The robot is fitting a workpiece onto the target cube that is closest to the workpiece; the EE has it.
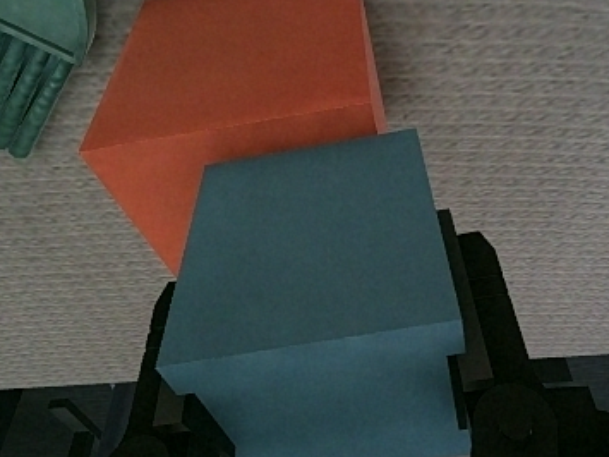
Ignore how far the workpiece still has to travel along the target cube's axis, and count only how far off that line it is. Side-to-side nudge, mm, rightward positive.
-18 mm
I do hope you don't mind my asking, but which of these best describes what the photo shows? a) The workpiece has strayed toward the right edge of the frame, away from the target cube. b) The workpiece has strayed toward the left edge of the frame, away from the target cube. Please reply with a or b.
a
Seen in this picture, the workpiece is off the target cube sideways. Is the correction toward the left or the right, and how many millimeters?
Toward the left, 18 mm
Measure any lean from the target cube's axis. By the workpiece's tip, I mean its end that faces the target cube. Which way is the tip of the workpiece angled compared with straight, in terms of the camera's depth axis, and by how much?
Away from the camera, 6°
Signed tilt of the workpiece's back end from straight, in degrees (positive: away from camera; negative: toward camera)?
-6°
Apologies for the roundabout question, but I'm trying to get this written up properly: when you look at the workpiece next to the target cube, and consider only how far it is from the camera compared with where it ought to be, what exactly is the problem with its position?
It's too close to the camera
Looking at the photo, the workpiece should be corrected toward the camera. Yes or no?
No
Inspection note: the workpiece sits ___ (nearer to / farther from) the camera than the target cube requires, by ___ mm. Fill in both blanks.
Nearer to, 7 mm
